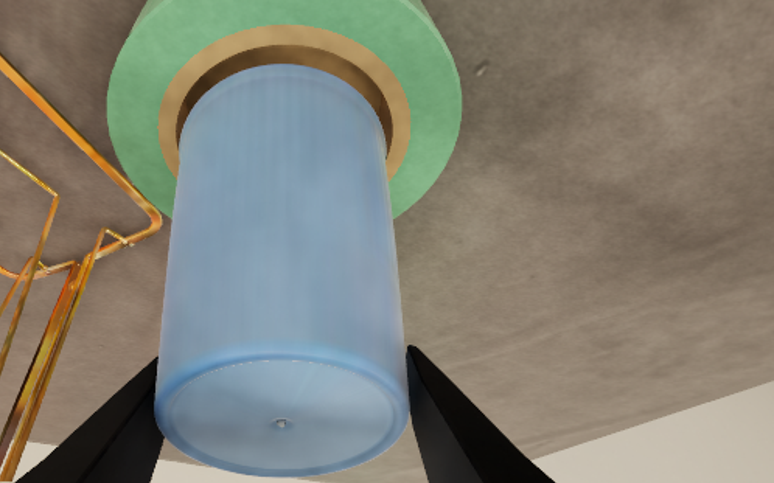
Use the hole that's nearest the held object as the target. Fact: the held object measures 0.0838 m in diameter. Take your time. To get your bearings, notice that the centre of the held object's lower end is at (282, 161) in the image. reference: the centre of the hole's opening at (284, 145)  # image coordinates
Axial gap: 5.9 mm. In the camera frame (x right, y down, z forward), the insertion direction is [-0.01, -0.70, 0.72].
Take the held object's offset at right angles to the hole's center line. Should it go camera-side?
Yes.
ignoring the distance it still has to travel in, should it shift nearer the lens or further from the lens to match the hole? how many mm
nearer the lens, 4.0 mm
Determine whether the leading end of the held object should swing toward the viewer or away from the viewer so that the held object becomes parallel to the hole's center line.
toward
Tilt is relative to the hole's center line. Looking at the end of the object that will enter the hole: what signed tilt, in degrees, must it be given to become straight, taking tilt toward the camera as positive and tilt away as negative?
7.6°
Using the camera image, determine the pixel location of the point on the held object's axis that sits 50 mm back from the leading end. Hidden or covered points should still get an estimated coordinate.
(282, 246)
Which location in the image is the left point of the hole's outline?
(177, 147)
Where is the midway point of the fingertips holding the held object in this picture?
(282, 359)
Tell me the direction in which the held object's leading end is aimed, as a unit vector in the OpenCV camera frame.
[0.01, -0.60, 0.80]
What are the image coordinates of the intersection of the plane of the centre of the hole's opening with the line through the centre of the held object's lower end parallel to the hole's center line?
(282, 152)
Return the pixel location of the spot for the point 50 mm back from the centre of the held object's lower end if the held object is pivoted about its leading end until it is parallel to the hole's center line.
(284, 260)
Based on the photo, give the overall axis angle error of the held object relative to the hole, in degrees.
7.6°
